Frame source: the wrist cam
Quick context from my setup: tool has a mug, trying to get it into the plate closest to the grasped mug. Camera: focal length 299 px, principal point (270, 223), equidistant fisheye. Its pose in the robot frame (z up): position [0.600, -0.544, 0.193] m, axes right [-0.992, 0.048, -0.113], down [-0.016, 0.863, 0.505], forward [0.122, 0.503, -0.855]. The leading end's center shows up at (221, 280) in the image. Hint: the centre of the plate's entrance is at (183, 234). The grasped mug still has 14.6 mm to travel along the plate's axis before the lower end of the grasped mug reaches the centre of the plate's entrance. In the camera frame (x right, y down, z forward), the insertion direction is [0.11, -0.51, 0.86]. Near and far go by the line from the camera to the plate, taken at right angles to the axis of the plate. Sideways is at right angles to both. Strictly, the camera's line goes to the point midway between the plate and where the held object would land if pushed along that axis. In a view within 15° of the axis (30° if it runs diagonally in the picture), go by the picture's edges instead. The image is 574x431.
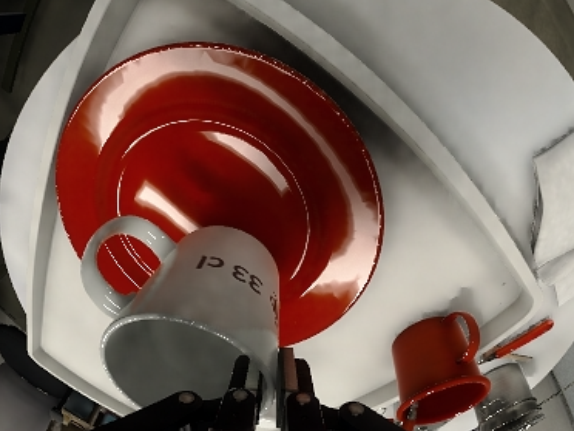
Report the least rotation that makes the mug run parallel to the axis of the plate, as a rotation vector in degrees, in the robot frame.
[-11, 4, 0]

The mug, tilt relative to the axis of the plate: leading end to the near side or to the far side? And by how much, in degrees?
far side, 11°

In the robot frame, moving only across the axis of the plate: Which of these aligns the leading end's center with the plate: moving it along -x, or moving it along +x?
+x

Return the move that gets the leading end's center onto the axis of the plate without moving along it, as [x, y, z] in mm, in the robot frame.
[28.1, -28.1, 0.0]

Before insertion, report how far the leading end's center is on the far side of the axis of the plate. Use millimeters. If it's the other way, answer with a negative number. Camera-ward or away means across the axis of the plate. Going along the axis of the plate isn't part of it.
9.9

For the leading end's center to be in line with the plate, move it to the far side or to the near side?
near side

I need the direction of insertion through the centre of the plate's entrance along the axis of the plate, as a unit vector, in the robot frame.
[0.00, 0.00, -1.00]
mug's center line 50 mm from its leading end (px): (204, 325)
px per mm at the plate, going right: 1.4
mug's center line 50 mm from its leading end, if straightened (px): (202, 336)
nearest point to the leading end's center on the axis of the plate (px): (176, 245)
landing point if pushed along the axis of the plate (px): (226, 267)
